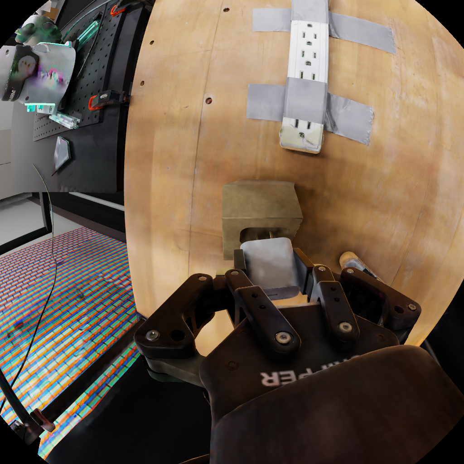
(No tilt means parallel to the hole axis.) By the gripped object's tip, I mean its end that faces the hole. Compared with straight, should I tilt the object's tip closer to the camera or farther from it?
Closer to the camera.
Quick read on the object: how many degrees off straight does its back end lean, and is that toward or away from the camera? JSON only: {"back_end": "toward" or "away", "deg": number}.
{"back_end": "toward", "deg": 3}
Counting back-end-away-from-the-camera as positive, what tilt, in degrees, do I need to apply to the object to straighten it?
3 degrees
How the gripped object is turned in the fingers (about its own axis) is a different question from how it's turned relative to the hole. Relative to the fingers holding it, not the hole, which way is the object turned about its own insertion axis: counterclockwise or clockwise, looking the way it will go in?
Counterclockwise
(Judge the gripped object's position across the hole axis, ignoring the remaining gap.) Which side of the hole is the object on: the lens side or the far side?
the lens side
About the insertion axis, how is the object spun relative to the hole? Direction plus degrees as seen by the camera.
CCW 9°
